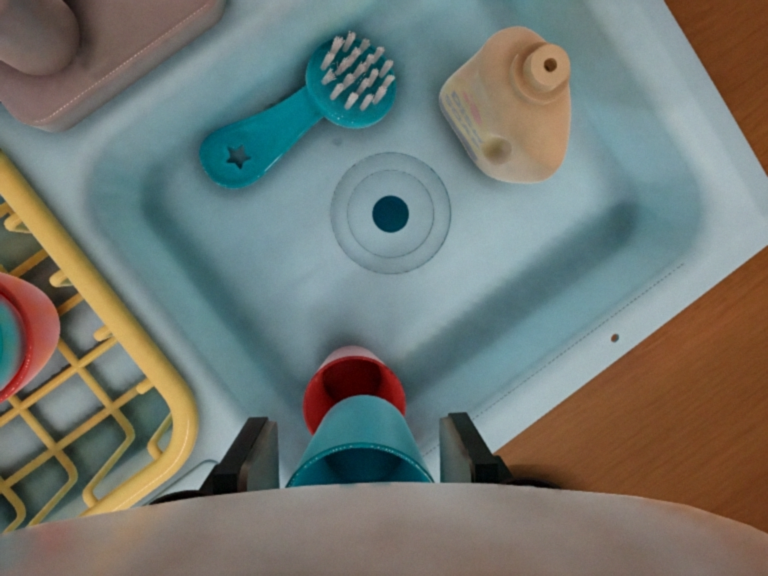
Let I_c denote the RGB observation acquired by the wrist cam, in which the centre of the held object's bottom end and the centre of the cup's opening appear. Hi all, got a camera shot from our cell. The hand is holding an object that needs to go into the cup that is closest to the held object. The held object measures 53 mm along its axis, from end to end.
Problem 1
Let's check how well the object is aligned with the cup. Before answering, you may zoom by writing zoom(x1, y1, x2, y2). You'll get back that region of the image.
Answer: zoom(270, 310, 490, 530)
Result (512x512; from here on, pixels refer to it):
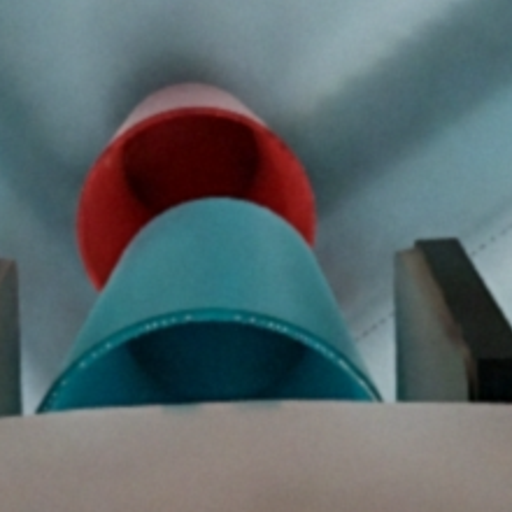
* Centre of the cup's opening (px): (197, 225)
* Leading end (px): (218, 300)
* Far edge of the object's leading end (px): (229, 401)
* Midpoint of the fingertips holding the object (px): (209, 374)
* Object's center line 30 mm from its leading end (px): (215, 395)
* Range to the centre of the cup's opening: 23.5 cm
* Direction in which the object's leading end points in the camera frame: [-0.02, -0.13, 0.99]
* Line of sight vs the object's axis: 22.3°
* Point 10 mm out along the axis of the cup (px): (198, 242)
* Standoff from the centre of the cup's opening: 38.1 mm
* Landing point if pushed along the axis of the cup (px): (208, 225)
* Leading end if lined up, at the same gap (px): (204, 299)

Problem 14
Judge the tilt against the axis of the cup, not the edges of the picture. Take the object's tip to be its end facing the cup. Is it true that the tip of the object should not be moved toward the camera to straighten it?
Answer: Yes

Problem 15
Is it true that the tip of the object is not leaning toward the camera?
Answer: No

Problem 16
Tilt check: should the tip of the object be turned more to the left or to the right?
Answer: left

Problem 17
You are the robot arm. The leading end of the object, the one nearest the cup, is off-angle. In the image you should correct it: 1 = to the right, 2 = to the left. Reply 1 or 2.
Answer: 2

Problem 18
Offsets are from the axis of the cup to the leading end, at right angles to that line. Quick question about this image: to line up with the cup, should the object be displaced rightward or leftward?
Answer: It should be displaced leftward.
